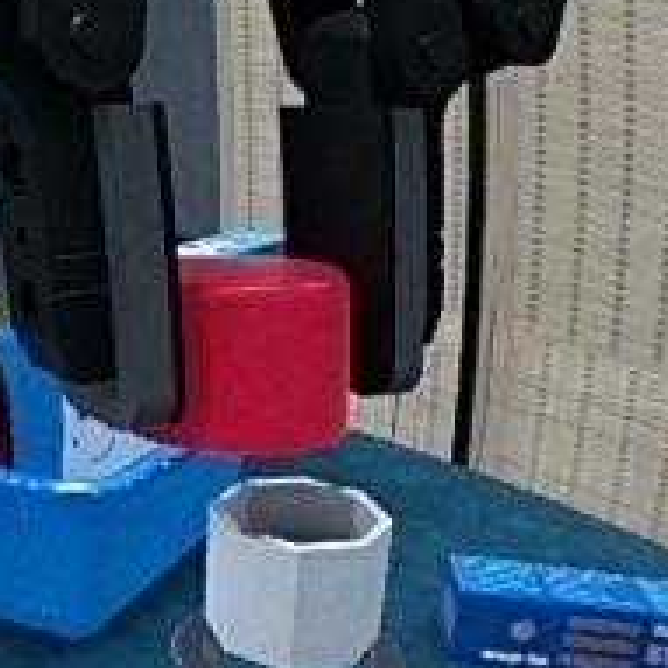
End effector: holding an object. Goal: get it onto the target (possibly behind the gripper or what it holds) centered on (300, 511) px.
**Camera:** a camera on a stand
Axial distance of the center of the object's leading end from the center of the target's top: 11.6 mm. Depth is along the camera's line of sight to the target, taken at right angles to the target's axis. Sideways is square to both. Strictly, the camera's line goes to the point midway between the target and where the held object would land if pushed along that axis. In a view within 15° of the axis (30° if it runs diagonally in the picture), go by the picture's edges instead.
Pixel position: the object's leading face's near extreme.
(229, 453)
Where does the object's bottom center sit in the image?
(234, 419)
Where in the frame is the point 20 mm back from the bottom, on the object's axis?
(230, 268)
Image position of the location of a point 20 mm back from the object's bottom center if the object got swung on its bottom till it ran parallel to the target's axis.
(234, 269)
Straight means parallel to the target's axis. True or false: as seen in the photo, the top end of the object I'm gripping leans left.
True
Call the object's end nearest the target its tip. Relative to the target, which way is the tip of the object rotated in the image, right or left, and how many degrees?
Right, 2 degrees
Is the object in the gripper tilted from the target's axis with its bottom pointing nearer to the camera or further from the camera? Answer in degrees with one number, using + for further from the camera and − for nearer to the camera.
-2
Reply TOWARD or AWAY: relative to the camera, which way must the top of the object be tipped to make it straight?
TOWARD
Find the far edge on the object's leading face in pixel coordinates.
(238, 390)
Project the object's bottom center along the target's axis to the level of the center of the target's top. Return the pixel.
(233, 500)
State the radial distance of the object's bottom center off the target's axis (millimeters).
9.4 mm
